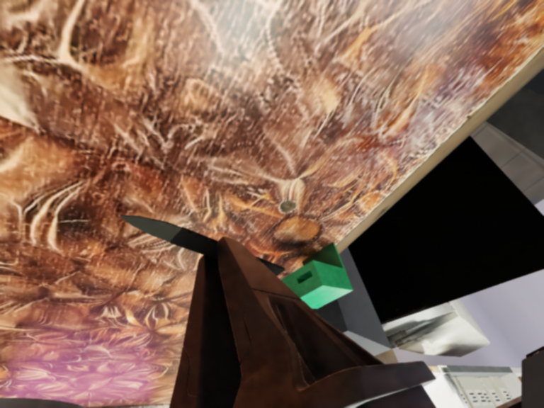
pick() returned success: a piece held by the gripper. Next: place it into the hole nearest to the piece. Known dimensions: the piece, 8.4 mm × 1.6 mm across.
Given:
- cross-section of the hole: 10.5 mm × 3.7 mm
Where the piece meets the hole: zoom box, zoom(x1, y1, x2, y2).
zoom(240, 230, 340, 330)
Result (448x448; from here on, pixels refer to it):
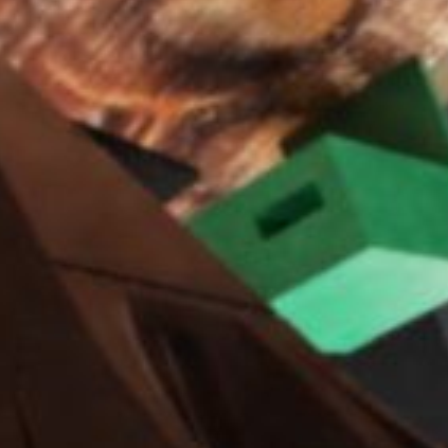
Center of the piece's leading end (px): (174, 193)
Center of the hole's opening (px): (288, 211)
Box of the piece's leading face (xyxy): [148, 168, 201, 218]
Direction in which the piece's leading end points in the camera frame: [0.65, 0.40, 0.64]
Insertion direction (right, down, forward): [0.64, 0.29, 0.71]
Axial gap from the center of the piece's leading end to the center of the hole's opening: 25.4 mm
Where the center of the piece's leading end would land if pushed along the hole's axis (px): (297, 215)
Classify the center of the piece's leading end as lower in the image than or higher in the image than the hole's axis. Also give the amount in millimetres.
0.4 mm lower
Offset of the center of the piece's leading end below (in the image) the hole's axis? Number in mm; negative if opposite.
0.4
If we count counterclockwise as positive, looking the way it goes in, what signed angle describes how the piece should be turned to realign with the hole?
-8°
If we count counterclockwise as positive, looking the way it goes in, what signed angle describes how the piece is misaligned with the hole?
8°
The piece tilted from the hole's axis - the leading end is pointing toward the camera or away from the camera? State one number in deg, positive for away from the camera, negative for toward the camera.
-3
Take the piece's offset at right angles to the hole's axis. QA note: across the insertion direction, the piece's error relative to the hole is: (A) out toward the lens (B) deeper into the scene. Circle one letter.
A
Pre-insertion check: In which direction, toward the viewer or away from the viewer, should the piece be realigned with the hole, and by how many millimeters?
Away from the viewer, 1.5 mm
